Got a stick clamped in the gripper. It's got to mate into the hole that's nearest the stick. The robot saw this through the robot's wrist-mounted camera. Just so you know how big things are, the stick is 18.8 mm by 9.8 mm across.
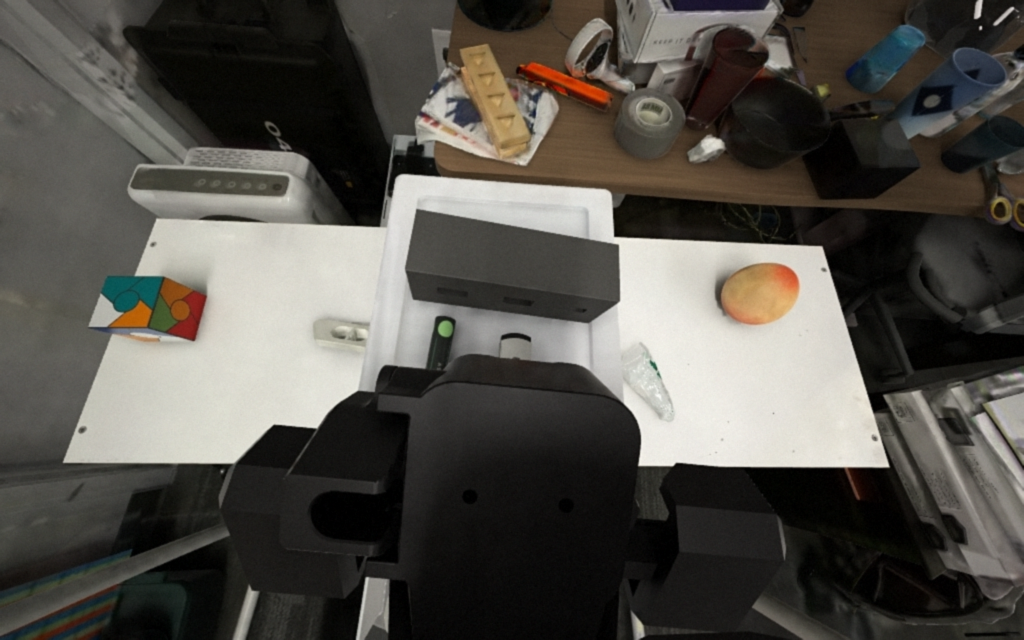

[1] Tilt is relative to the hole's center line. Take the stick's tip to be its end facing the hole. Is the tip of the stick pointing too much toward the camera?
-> Yes
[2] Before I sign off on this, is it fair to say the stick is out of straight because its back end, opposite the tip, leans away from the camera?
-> Yes
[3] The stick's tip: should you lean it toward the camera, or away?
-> away
